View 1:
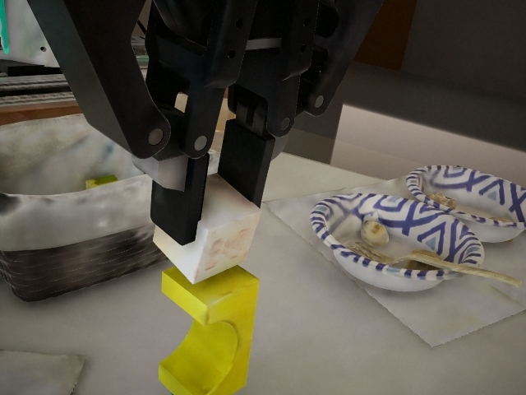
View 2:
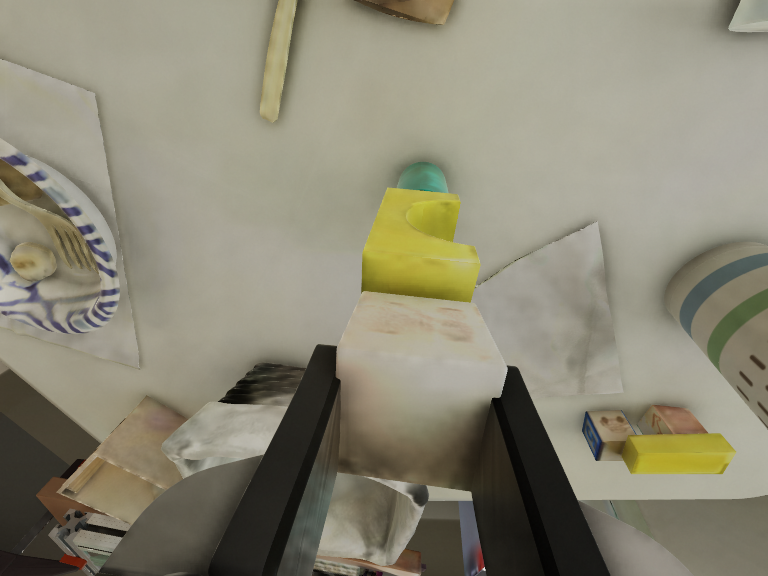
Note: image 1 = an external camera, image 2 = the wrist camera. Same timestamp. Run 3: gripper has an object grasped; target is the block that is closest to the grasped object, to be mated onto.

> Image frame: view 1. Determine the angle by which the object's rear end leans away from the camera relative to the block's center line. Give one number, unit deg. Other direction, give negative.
-10

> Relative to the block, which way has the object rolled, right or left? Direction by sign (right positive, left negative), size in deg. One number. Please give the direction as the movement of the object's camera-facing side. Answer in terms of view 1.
0

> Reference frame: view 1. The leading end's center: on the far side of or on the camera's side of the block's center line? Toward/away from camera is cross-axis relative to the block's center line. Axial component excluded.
far side

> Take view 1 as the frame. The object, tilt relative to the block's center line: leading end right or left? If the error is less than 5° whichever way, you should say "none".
left

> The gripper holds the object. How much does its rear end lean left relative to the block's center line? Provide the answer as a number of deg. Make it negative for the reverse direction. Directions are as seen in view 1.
-9

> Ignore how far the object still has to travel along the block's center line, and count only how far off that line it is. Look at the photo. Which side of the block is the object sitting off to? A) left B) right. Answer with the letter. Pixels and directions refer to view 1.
A

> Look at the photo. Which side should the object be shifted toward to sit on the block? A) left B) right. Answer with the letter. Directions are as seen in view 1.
B

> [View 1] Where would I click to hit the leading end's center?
(199, 251)

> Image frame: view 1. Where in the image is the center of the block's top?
(211, 275)

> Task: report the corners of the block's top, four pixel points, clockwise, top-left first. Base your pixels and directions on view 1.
(161, 270), (215, 249), (260, 279), (206, 306)

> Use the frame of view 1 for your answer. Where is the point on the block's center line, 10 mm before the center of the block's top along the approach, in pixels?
(212, 254)

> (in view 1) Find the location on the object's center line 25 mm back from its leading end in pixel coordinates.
(211, 205)

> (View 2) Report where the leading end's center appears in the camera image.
(412, 346)

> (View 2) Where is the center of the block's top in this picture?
(414, 304)

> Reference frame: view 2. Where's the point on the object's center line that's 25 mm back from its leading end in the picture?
(411, 412)

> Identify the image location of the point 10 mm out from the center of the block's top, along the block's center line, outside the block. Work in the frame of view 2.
(413, 328)

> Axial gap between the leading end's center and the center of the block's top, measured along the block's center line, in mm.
8 mm

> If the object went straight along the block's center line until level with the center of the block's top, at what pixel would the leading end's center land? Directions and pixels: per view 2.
(413, 327)

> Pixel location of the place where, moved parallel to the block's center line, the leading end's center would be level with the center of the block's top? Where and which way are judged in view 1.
(197, 267)

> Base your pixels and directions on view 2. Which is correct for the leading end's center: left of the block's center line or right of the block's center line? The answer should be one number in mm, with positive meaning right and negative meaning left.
0
